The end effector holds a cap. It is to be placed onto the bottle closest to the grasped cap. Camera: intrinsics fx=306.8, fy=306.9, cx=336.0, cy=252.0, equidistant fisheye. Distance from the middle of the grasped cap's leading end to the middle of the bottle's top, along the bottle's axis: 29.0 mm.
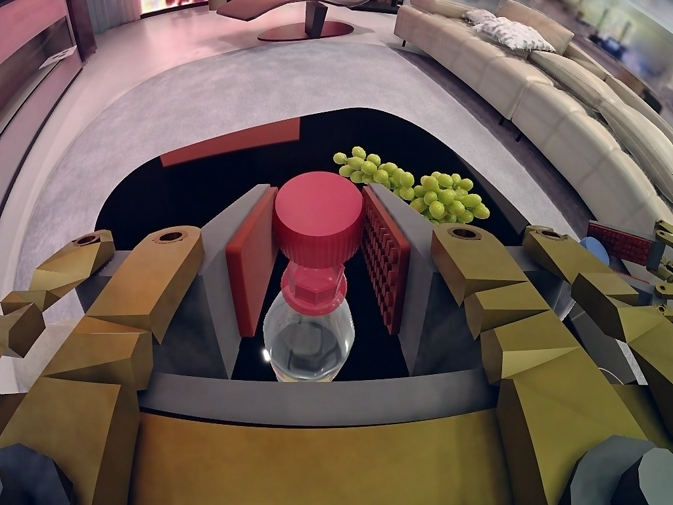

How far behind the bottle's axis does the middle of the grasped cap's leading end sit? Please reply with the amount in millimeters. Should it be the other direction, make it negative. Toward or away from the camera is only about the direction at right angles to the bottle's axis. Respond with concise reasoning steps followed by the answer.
Bottom at (319, 231), bottle at (316, 267)
Gap along the axis ≈ 29.0 mm
Pushed straight on, it lands at (314, 272)
Its miss has a component of 5.6 px toward the viewer
Scale that way ≈ 2.0 px/mm
Offset = 5.6 / 2.0 = 2.8 mm
Final answer: -2.8
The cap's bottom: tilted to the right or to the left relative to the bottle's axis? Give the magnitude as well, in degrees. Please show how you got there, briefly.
Bottom at (319, 231)
10 mm back along its center line: (318, 213)
If it were straight, that would be at (321, 212)
The difference has a component of 2.6 px to the left
At about 3.08 px/mm, that's 2.6 / 3.08 = 0.8 mm
Its rear end leans asin(0.8 / 10) = 5° that way, so its bottom points to the right
Final answer: right, 5 degrees
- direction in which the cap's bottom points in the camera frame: [-0.03, 0.54, 0.84]
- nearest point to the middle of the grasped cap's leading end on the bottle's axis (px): (321, 225)
